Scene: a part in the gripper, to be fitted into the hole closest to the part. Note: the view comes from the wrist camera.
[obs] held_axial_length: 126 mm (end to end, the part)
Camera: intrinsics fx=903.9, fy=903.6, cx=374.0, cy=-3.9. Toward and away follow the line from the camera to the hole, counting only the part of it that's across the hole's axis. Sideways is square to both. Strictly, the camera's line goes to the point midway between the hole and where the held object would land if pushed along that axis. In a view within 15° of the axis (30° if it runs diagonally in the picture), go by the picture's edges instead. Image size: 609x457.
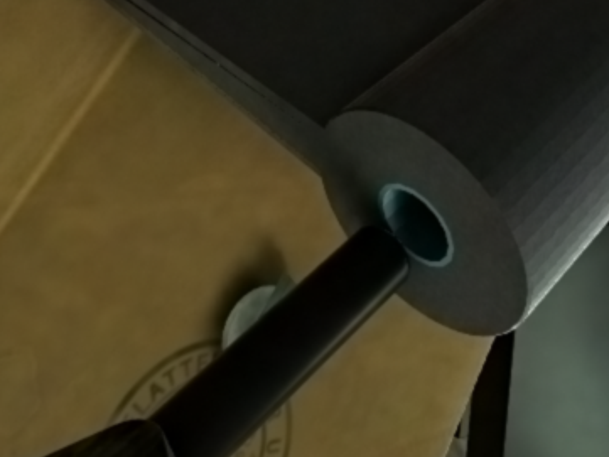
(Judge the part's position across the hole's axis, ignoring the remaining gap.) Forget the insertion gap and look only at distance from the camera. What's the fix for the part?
Move it toward the camera.
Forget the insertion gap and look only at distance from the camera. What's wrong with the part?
Too far from the camera.
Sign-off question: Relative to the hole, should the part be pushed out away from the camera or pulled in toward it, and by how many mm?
In toward the camera, 9 mm
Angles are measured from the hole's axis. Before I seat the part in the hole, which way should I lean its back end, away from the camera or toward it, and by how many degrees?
Away from the camera, by 2.5 degrees.
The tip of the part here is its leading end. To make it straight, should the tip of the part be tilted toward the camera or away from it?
The tip should be tilted 2.5° toward the camera.
